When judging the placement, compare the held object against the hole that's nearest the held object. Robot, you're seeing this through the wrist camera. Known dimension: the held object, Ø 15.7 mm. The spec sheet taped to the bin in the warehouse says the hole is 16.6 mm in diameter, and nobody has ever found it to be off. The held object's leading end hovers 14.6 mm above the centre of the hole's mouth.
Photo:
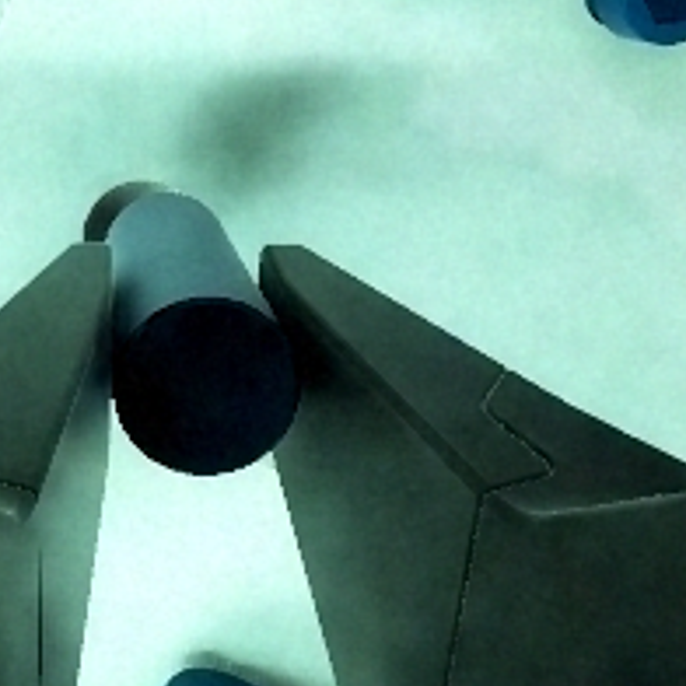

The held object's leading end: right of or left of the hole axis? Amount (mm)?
2.6 mm right

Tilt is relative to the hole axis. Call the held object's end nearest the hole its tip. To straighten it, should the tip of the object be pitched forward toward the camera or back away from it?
The tip should be pitched forward toward the camera.

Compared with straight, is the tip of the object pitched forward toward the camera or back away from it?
The tip is pitched back away from the camera.

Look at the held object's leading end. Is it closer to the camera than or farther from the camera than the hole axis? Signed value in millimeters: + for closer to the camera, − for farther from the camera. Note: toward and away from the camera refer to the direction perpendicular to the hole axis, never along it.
1.8

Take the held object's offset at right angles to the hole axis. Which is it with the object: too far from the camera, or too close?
Too close to the camera, 1.8 mm.

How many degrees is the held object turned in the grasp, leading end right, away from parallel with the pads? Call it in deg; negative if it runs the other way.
0
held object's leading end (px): (165, 252)
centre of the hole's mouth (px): (142, 238)
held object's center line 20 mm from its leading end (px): (178, 294)
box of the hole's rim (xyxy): [83, 181, 201, 295]
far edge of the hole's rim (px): (156, 294)
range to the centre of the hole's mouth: 15.3 cm
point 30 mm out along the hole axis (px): (158, 309)
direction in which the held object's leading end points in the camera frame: [-0.02, -0.17, 0.99]
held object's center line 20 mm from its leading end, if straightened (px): (180, 303)
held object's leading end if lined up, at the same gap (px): (149, 269)
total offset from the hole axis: 3.1 mm
